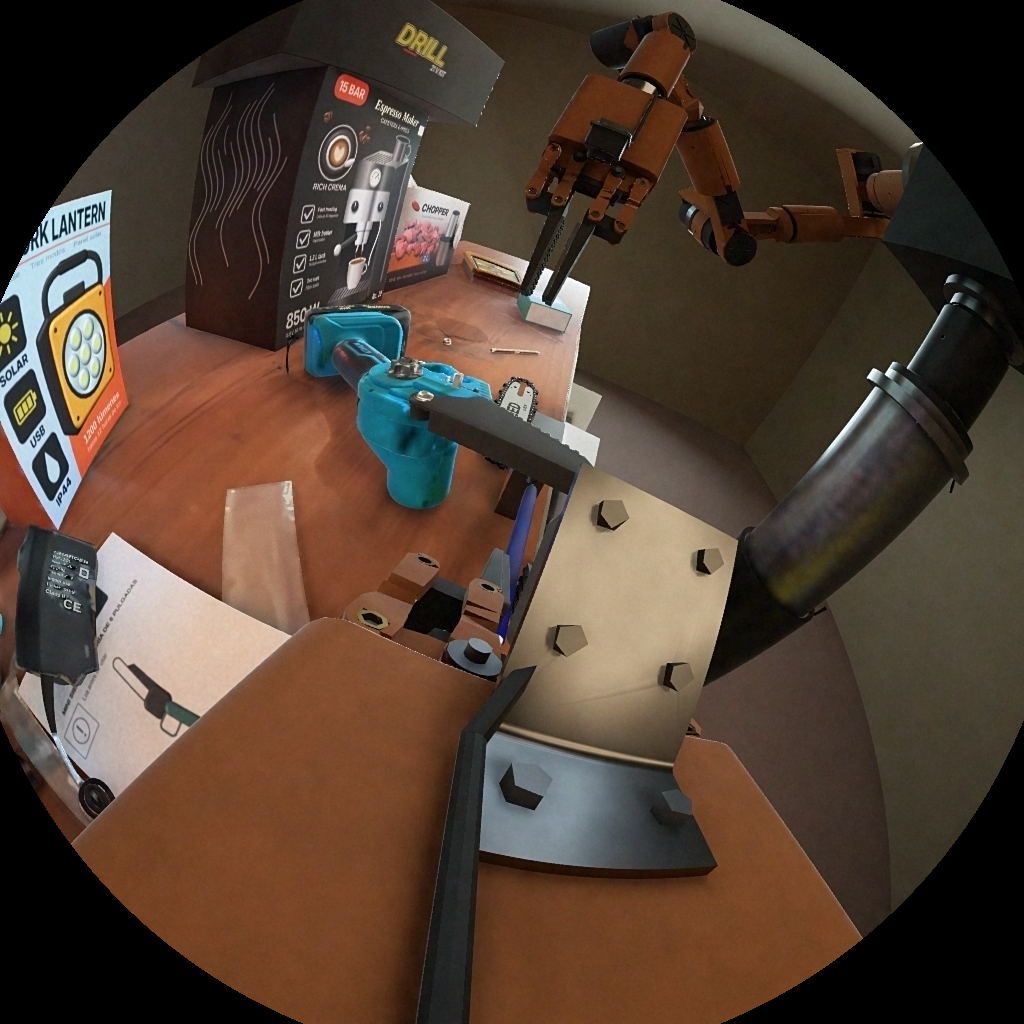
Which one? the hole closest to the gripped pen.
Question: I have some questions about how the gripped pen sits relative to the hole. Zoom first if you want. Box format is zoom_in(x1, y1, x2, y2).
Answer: zoom_in(480, 430, 580, 530)
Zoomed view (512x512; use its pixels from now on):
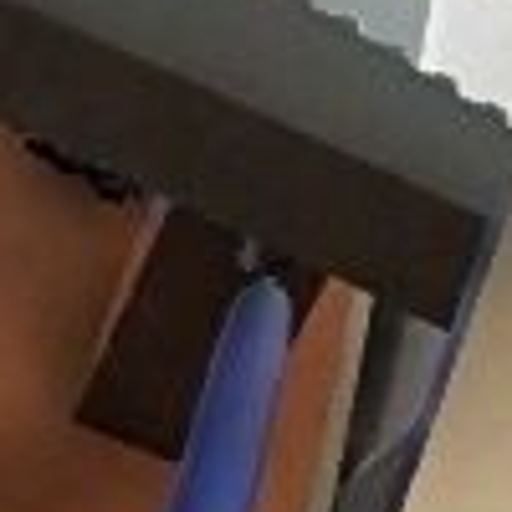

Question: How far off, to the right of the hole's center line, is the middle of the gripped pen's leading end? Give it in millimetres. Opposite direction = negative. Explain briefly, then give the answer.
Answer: Leading end at (268, 280), hole at (265, 244)
Gap along the axis ≈ 7.6 mm
Pushed straight in, it lands at (277, 247)
Its miss has a component of 12.2 px right
Scale that way ≈ 7.16 px/mm
Offset = 12.2 / 7.16 = 1.7 mm
So: 1.7

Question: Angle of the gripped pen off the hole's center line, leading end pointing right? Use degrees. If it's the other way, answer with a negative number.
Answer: -1

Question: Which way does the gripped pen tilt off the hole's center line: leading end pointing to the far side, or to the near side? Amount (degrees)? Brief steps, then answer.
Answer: If it were straight, the gripped pen would be seen about 38° from end-on
It's seen about 26° from end-on
Its tail end leans 38 - 26 = 12° to the near side, so its leading end points to the far side
So: 12 deg to the far side
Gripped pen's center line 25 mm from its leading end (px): (251, 367)
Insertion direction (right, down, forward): [0.20, -0.65, 0.73]
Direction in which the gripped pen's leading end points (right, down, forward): [0.13, -0.50, 0.86]
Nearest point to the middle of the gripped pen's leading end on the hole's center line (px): (256, 277)
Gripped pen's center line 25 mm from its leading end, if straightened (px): (238, 398)
